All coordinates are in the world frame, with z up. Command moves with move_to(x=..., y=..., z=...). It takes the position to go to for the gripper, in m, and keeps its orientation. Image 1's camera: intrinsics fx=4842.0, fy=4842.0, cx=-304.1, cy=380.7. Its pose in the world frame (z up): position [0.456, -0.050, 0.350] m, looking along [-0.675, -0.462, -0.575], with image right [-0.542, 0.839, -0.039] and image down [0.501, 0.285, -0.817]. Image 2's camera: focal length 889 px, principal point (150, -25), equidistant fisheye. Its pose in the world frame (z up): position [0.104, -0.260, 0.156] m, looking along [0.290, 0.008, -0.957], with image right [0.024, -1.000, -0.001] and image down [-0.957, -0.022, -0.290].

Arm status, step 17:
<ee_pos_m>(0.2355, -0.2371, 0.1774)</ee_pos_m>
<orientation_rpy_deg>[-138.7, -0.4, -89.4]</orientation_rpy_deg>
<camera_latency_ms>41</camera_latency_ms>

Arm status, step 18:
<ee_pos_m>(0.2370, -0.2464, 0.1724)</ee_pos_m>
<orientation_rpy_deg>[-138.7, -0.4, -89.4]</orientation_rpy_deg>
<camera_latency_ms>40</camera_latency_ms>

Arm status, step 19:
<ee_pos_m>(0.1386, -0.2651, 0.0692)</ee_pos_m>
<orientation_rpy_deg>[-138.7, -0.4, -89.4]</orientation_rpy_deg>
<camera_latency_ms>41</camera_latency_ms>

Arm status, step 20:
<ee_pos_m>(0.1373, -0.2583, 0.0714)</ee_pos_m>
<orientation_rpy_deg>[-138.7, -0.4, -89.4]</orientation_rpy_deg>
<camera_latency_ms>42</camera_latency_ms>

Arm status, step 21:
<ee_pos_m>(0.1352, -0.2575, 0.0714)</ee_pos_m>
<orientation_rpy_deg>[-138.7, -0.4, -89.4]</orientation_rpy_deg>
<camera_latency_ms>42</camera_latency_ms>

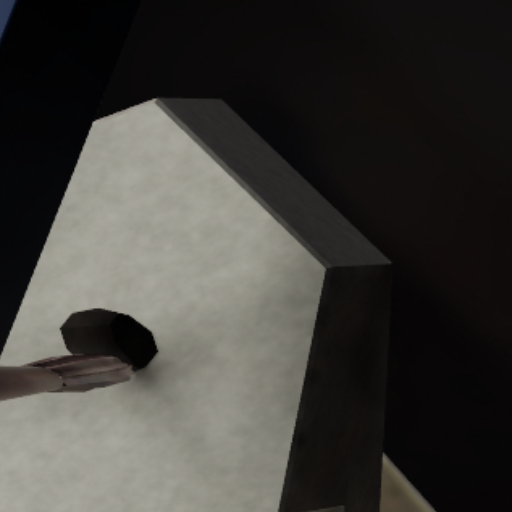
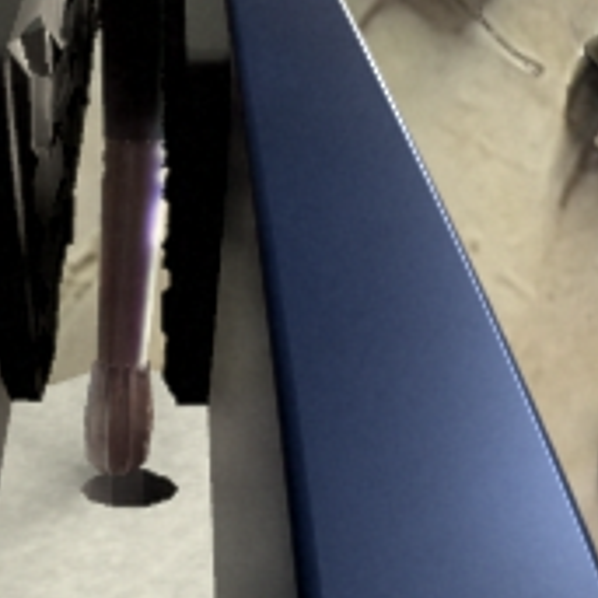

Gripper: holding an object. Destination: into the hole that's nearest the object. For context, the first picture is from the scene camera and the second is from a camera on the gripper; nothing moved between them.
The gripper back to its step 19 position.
move_to(x=0.1386, y=-0.2651, z=0.0692)

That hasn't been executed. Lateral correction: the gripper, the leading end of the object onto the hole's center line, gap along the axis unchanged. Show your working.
Now at (0.1352, -0.2575, 0.0714)
Move by (-0.0010, -0.0016, 0.0018)
x: 0.1352 - 0.0010 = 0.1342
y: -0.2575 - 0.0016 = -0.2591
z: 0.0714 + 0.0018 = 0.0732
Final answer: move_to(x=0.1342, y=-0.2591, z=0.0732)
